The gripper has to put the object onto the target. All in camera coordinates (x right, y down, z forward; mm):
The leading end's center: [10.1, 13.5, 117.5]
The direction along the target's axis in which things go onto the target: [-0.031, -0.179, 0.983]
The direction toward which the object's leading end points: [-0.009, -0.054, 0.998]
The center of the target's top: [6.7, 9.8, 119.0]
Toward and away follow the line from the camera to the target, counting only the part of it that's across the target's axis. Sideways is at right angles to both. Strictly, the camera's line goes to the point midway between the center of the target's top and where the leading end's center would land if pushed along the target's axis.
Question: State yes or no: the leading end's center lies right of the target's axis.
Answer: Yes
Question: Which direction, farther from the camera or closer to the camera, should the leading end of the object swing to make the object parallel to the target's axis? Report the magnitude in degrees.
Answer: 7.2 degrees closer
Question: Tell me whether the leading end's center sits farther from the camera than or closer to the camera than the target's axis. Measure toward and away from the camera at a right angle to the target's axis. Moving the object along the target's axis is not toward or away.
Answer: Farther
